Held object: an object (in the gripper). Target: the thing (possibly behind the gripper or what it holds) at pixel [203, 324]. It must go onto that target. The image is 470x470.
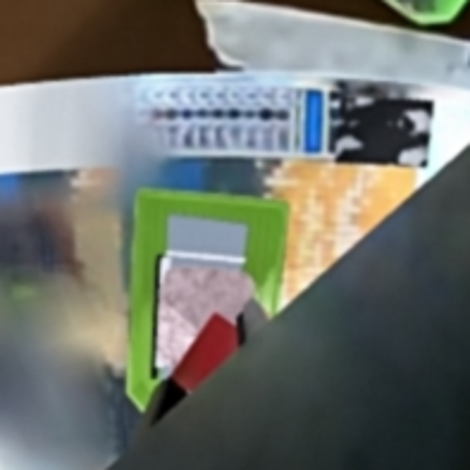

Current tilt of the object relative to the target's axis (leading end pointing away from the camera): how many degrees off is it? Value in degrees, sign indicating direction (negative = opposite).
6
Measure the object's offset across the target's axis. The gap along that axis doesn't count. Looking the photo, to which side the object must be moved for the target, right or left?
Left
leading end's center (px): (227, 368)
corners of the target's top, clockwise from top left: (163, 271), (252, 280), (242, 374), (158, 365)
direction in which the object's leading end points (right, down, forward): [-0.02, -0.34, 0.94]
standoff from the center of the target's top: 33.9 mm
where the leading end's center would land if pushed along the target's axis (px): (234, 327)
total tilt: 7 degrees
